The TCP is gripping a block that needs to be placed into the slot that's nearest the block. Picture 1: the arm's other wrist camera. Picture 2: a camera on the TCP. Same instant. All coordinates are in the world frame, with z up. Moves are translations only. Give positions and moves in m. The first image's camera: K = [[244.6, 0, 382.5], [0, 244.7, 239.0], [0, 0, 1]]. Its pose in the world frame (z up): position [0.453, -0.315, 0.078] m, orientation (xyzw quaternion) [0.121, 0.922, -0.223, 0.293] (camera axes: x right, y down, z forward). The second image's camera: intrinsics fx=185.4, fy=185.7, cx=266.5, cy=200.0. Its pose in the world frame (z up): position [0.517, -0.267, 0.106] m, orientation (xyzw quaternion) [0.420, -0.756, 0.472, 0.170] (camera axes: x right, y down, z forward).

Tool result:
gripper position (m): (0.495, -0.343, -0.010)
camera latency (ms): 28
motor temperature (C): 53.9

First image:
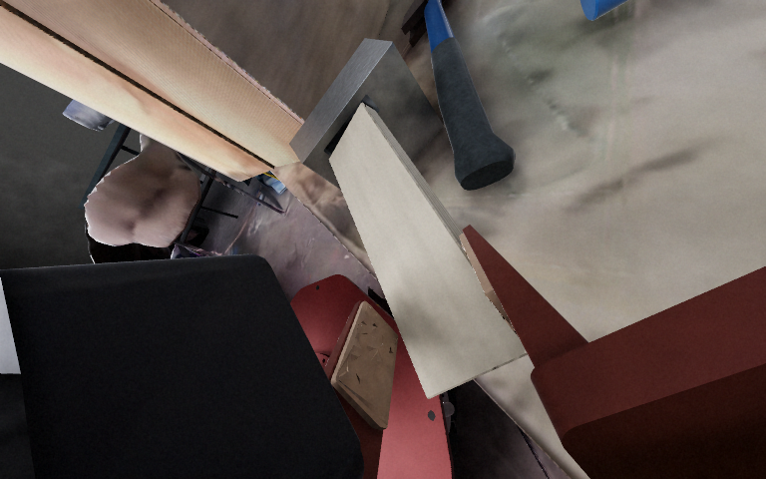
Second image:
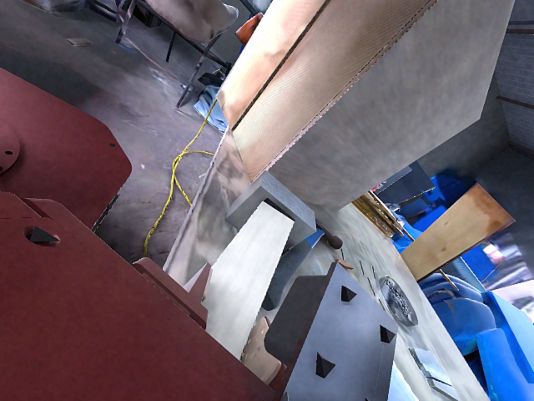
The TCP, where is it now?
(0.495, -0.343, -0.010)
